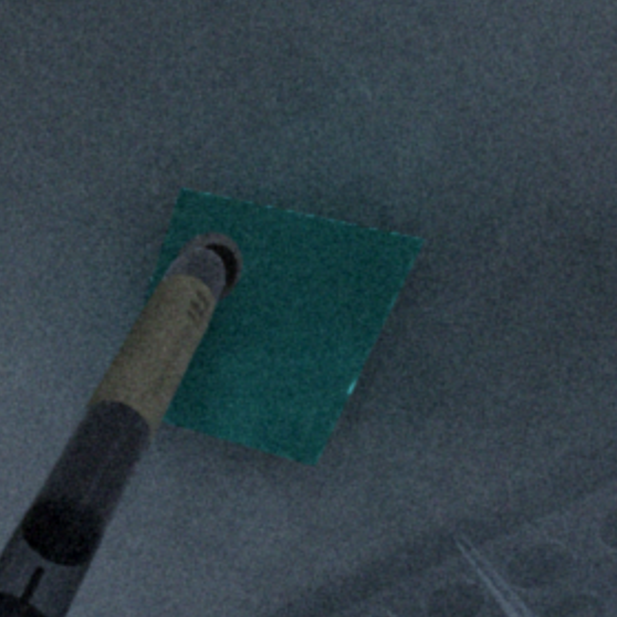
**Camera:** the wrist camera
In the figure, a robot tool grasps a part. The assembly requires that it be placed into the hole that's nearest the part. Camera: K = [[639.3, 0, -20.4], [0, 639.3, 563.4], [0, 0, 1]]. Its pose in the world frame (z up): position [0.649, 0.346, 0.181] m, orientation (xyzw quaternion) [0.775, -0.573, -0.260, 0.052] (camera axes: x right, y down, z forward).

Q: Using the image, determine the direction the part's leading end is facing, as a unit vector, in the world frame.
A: [0.48, -0.05, -0.87]
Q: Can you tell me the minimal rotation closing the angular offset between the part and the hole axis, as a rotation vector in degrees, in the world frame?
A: [3, 29, 0]
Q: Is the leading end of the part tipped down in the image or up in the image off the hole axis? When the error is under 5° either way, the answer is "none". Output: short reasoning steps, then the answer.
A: Leading end at (199, 271)
50 mm back along its center line: (97, 462)
If it were straight, that would be at (177, 263)
The difference has a component of 206.7 px down in the image
At about 8.95 px/mm, that's 206.7 / 8.95 = 23.1 mm
Its tail end leans asin(23.1 / 50) = 28° that way, so its leading end points up in the image
So: up
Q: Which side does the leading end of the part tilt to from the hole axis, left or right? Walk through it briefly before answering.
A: Leading end at (199, 271)
50 mm back along its center line: (97, 462)
If it were straight, that would be at (177, 263)
The difference has a component of 67.1 px left
At about 8.75 px/mm, that's 67.1 / 8.75 = 7.7 mm
Its tail end leans asin(7.7 / 50) = 9° that way, so its leading end points right
So: right
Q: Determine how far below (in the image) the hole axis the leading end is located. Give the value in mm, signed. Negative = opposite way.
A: 0.4
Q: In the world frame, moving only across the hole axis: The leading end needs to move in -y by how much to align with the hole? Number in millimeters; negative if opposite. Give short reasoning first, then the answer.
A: Move right ≈ 0.6 mm, along [0.22, -0.98, 0.00]
Move down in the image ≈ -0.4 mm, along [-0.98, -0.22, 0.00]
y: 0.6 × -0.98 + -0.4 × -0.22 = -0.5 mm
So: 0.5
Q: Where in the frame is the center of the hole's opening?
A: (206, 269)
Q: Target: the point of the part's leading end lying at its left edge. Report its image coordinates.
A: (173, 269)
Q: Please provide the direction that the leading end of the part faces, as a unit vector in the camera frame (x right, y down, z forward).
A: [0.44, -0.73, 0.52]
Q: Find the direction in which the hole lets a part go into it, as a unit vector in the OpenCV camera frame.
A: [0.34, -0.38, 0.86]
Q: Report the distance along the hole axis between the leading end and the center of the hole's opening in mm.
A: Hard to tell when looking along the axis: probably 4 to 18 mm. A look from the side would settle it.
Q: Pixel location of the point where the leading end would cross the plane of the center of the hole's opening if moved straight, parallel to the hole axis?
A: (202, 272)
